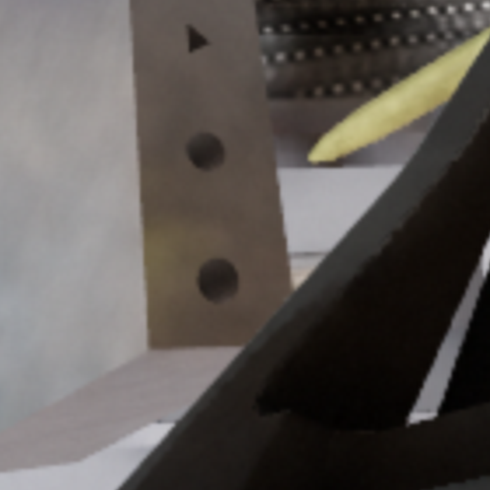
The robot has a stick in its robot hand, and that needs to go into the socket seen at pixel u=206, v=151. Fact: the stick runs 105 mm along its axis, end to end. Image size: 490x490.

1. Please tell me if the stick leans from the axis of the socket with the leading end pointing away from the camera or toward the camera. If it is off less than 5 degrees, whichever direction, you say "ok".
ok
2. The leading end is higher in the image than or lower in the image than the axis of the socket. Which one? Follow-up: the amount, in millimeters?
8.2 mm lower
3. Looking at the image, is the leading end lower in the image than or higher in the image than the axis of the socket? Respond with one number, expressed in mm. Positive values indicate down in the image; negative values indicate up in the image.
8.2
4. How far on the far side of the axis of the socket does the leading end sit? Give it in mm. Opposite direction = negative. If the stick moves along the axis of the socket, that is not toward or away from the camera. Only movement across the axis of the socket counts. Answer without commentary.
2.6
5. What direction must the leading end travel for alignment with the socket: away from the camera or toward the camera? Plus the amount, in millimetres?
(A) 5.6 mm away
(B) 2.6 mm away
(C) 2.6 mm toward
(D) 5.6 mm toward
C
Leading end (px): (312, 158)
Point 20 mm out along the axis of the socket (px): (312, 86)
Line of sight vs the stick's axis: 53 degrees
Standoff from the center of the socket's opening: 12.9 mm
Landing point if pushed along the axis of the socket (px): (244, 197)
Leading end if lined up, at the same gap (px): (273, 110)
